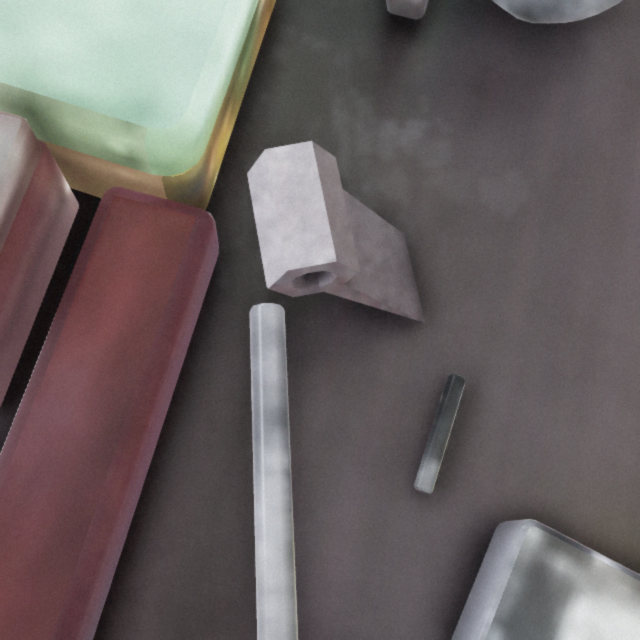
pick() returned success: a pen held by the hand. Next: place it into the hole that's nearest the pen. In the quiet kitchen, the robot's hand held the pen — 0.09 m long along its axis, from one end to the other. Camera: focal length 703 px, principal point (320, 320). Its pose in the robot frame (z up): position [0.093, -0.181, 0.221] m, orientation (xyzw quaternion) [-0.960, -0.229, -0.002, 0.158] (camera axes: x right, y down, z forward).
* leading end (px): (266, 307)
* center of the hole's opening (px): (313, 280)
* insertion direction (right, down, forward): [-0.18, -0.94, 0.29]
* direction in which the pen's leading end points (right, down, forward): [-0.06, -0.94, 0.33]
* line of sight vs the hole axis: 70°
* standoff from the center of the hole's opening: 4.8 mm
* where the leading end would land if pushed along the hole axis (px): (262, 283)
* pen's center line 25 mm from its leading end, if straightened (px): (289, 440)

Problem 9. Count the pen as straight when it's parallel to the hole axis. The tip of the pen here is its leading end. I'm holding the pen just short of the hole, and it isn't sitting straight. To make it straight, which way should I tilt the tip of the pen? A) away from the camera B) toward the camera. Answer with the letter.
B

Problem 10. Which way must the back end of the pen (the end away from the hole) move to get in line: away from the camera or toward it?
Away from the camera

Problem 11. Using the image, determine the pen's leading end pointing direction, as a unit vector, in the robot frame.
[-0.49, 0.87, -0.03]

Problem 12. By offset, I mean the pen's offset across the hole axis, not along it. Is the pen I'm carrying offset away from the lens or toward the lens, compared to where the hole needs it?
It's offset toward the lens.

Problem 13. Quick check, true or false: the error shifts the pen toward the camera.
True

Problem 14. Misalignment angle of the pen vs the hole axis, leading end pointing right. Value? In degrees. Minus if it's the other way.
7

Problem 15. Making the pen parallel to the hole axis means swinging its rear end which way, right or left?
right

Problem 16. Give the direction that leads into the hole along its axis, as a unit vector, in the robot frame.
[-0.60, 0.80, 0.00]

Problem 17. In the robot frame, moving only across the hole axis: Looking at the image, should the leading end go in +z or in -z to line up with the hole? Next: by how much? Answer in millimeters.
2.5 mm -z
